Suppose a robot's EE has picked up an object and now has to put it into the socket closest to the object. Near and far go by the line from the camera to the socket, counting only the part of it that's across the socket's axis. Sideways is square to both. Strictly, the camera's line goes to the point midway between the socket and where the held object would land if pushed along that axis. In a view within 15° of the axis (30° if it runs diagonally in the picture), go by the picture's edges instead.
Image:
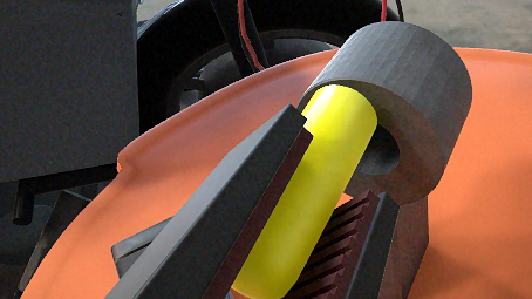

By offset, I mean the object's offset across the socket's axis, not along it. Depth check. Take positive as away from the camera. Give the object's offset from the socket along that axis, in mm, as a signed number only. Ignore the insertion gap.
-9.4
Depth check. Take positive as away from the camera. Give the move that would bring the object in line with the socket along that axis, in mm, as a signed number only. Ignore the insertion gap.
+9.4
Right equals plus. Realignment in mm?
8.7 mm
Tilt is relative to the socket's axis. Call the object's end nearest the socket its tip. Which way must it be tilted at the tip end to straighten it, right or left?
right
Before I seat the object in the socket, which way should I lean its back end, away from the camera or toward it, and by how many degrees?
Toward the camera, by 1.6 degrees.
